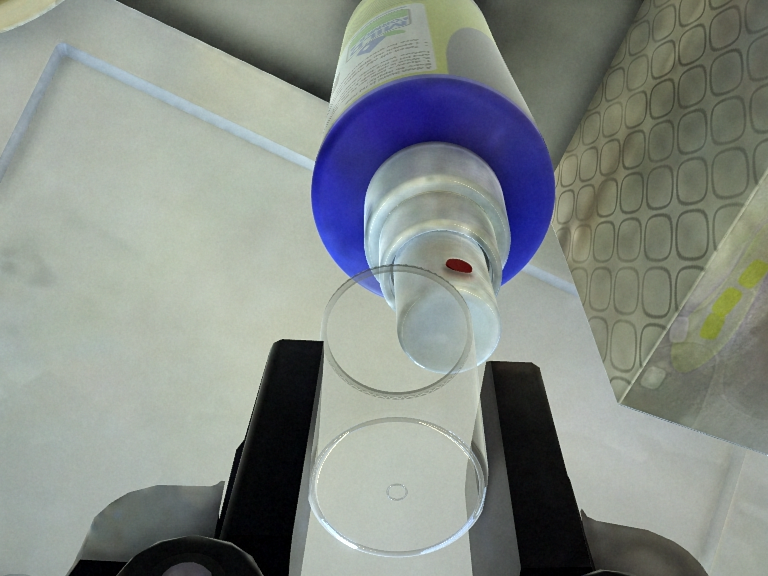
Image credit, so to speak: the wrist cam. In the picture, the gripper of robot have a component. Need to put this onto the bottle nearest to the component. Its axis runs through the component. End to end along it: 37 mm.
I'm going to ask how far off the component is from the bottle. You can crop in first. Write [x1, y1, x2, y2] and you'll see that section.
[230, 216, 590, 576]
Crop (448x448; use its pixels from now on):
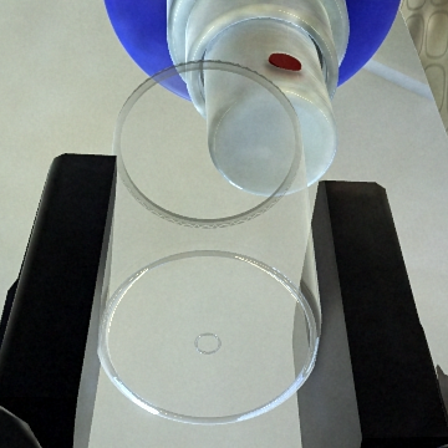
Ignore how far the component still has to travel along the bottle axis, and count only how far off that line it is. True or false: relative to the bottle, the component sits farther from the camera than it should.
False
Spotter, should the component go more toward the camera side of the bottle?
No
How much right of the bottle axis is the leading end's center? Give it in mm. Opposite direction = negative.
-8.0
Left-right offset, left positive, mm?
8.0 mm
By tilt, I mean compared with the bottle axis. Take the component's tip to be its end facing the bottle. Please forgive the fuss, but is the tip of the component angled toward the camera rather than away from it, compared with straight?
No
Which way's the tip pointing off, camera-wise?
Away from the camera.
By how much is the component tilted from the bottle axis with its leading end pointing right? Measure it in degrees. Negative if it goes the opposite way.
0
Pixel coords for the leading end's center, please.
[207, 145]
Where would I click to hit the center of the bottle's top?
[273, 145]
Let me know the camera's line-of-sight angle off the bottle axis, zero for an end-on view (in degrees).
31°
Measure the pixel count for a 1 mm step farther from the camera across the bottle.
7.0
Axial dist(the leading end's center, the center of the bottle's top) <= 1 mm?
Yes
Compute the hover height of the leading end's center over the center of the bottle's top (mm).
0.9 mm
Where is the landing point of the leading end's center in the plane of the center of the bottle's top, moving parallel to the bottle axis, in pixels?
[207, 141]
